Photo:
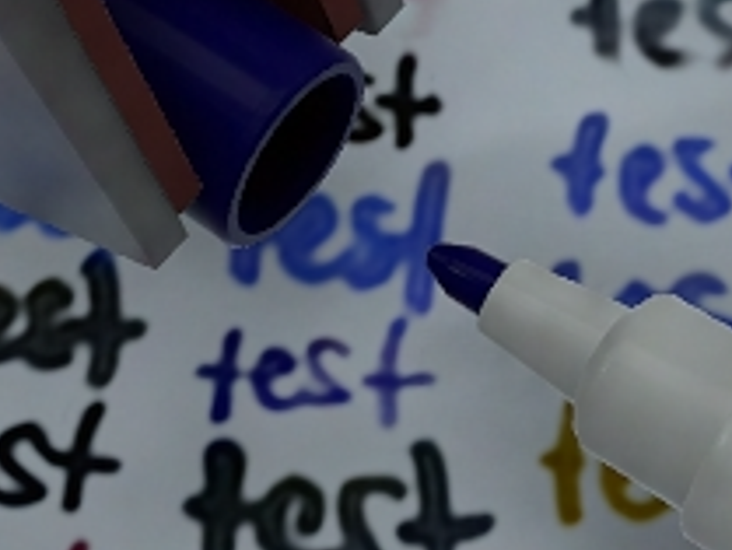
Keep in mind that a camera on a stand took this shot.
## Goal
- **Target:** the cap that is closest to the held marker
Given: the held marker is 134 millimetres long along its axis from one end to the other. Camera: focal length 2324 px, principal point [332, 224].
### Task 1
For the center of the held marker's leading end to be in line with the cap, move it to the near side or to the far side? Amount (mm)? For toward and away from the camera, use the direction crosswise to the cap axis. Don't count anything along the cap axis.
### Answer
9.3 mm to the near side

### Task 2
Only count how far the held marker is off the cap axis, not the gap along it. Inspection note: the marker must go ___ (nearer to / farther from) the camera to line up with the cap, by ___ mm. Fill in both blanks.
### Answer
Nearer to, 9.3 mm

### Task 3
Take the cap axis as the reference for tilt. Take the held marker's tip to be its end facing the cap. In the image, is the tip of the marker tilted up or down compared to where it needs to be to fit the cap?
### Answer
down

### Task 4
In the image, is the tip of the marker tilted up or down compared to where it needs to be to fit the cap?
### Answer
down

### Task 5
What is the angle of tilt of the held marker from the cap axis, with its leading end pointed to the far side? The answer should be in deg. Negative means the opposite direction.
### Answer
2
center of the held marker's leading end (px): [425, 249]
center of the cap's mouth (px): [297, 155]
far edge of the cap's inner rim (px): [323, 172]
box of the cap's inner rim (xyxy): [237, 73, 355, 234]
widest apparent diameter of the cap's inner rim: 189 px
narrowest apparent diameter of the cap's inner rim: 64 px
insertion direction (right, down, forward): [-0.78, -0.54, 0.31]
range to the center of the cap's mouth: 16.6 cm
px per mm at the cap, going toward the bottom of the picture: 14.0
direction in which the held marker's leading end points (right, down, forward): [-0.80, -0.49, 0.35]
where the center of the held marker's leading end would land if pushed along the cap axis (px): [328, 183]
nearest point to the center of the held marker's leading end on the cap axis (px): [399, 223]
